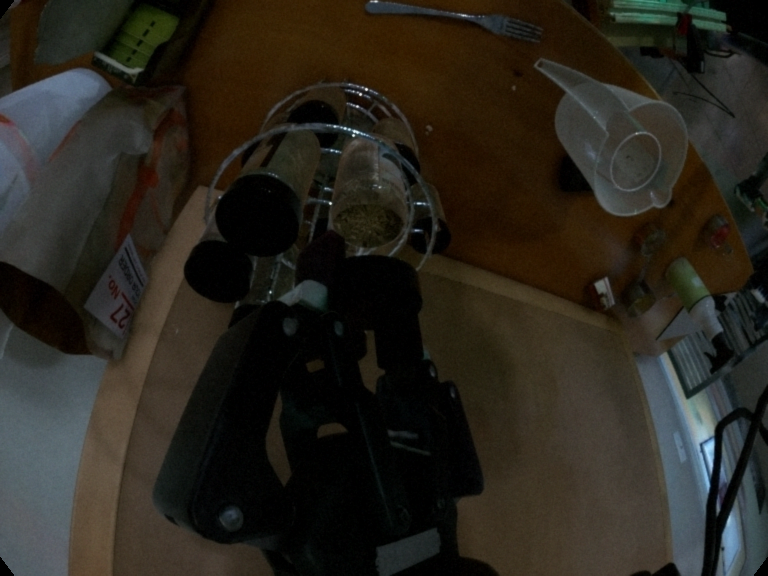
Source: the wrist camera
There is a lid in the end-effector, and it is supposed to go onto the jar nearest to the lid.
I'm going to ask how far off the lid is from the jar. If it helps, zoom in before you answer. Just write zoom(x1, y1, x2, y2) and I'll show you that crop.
zoom(250, 160, 490, 400)
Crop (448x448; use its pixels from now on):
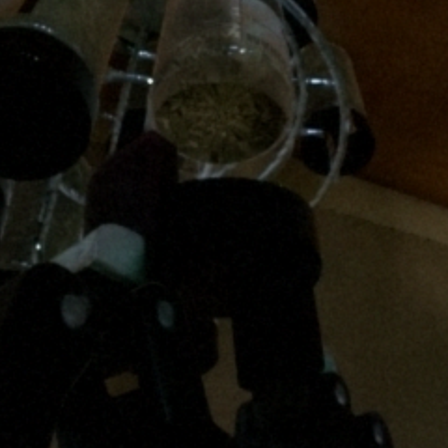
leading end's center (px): [220, 233]
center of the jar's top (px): [221, 116]
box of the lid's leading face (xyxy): [122, 175, 317, 276]
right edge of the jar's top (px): [286, 117]
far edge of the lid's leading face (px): [218, 276]
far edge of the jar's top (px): [220, 164]
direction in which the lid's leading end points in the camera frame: [-0.07, -0.87, 0.49]
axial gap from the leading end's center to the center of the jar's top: 44.8 mm
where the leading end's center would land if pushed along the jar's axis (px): [221, 115]

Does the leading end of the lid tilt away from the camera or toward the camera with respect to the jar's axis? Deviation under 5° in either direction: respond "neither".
toward

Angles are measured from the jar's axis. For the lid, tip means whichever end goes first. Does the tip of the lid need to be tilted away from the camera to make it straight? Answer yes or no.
yes
